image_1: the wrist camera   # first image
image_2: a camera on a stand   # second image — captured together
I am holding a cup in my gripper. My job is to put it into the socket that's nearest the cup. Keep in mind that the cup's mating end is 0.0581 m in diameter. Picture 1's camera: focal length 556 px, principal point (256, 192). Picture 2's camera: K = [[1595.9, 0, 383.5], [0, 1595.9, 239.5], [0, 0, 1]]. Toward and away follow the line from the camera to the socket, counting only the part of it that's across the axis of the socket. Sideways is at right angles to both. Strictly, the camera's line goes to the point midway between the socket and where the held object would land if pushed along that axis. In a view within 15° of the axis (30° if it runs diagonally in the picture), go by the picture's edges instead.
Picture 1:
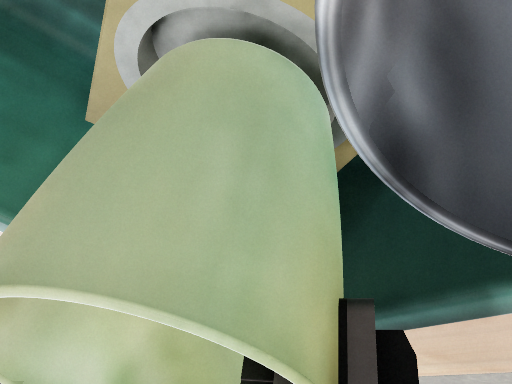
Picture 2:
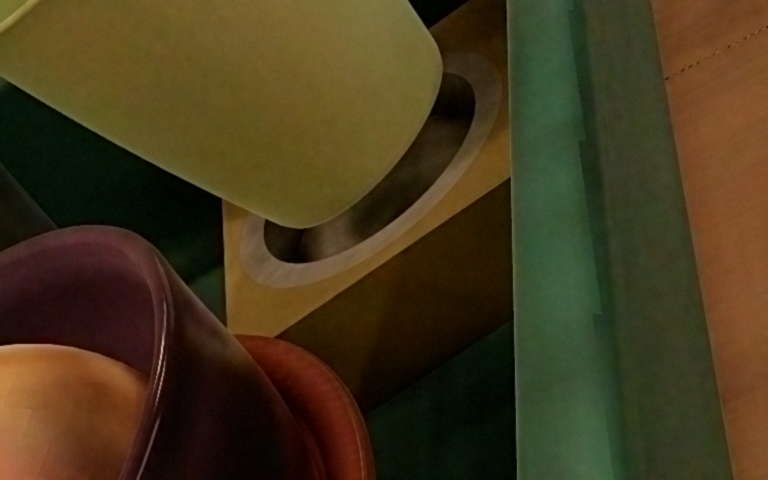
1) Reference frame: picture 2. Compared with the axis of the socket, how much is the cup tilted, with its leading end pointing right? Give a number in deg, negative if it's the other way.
8
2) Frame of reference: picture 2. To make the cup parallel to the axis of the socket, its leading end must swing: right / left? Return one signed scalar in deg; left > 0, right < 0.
8
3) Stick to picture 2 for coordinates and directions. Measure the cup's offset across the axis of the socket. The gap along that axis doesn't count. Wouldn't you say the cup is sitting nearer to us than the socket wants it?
No
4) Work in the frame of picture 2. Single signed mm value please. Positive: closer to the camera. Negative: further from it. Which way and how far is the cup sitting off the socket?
-2.4
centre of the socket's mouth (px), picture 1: (235, 89)
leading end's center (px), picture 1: (237, 112)
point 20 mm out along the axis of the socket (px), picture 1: (216, 145)
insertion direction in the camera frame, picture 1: [0.24, -0.84, 0.49]
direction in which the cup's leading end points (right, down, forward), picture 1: [0.21, -0.76, 0.61]
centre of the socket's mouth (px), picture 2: (366, 164)
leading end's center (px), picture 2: (359, 135)
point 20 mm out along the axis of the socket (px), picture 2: (312, 102)
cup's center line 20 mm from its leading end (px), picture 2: (296, 81)
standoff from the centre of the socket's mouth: 5.5 mm
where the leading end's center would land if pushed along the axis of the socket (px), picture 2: (374, 152)
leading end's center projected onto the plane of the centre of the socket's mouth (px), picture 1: (242, 98)
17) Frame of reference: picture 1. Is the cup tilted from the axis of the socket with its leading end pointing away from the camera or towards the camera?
away
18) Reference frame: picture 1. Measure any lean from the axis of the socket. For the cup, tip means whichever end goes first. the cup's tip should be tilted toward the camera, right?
yes
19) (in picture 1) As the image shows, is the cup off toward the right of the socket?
Yes
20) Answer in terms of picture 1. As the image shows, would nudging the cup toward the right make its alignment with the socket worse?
Yes
